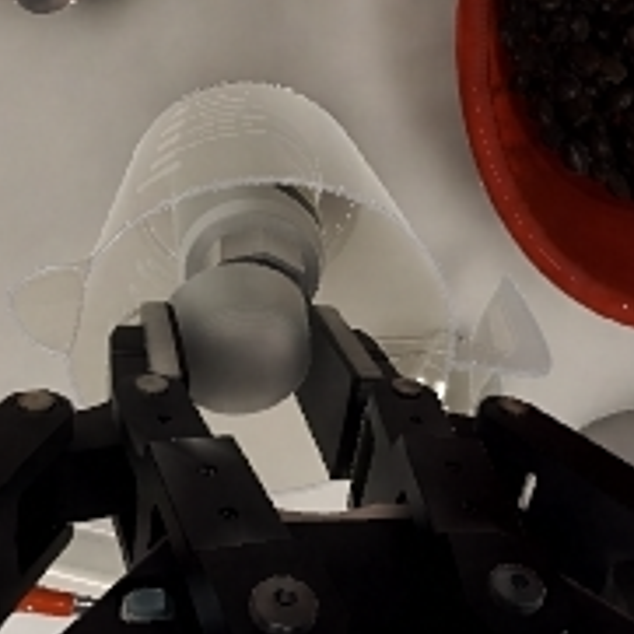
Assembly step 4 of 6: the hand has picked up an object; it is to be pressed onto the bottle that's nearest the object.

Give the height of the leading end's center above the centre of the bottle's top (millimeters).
6

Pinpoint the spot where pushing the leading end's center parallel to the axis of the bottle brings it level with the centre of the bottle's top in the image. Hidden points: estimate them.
(233, 307)

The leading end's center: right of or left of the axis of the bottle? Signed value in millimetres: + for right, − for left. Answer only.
-5

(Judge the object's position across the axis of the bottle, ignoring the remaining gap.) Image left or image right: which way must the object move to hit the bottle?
Image right

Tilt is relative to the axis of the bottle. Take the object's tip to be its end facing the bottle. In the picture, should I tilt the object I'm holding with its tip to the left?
No

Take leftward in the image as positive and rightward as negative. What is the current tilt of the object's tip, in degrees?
6°

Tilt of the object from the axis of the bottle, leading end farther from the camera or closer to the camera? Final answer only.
Closer

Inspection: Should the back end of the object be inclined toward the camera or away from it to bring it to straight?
The back end should be inclined 6° toward the camera.

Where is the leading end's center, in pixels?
(234, 323)

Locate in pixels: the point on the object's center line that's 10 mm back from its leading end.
(240, 354)

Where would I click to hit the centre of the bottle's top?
(255, 303)
